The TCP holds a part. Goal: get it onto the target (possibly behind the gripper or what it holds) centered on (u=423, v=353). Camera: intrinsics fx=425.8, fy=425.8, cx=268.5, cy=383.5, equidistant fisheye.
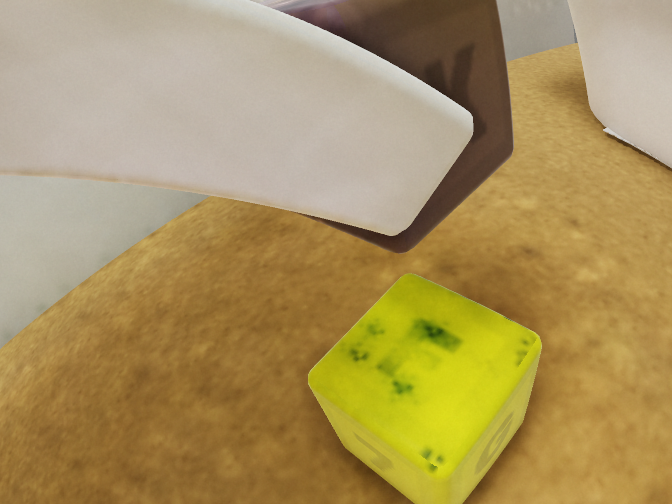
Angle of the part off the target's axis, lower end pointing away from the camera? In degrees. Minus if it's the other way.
0
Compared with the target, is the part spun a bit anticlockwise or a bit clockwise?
clockwise
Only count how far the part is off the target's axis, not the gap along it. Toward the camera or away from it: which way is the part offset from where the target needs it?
Away
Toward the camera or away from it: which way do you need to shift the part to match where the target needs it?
Toward
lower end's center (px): (387, 176)
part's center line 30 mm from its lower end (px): (341, 24)
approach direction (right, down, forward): [0.38, 0.52, 0.77]
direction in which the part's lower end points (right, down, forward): [0.37, 0.52, 0.77]
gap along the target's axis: 26.0 mm
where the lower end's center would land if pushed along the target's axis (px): (409, 273)
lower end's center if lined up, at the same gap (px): (405, 251)
